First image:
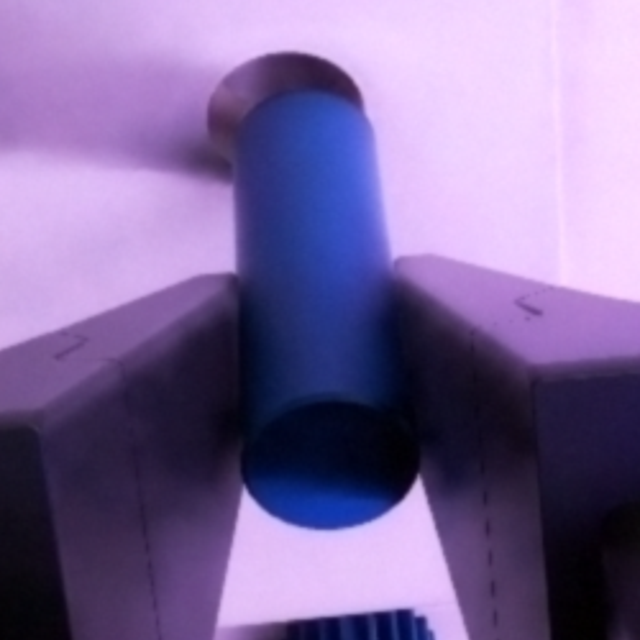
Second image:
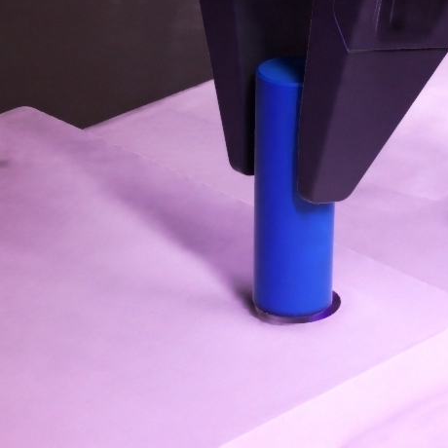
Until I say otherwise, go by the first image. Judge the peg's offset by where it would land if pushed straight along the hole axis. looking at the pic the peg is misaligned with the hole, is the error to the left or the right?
to the right

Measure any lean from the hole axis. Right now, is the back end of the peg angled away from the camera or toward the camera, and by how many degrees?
Toward the camera, 4 degrees

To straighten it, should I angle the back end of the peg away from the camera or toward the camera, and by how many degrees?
Away from the camera, 4 degrees

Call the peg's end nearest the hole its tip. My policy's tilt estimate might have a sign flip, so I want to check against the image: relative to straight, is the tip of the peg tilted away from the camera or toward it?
The tip is tilted away from the camera.

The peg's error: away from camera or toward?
Away from the camera.

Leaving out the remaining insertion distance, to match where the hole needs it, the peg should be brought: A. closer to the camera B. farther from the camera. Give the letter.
A

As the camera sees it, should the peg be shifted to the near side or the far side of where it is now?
the near side
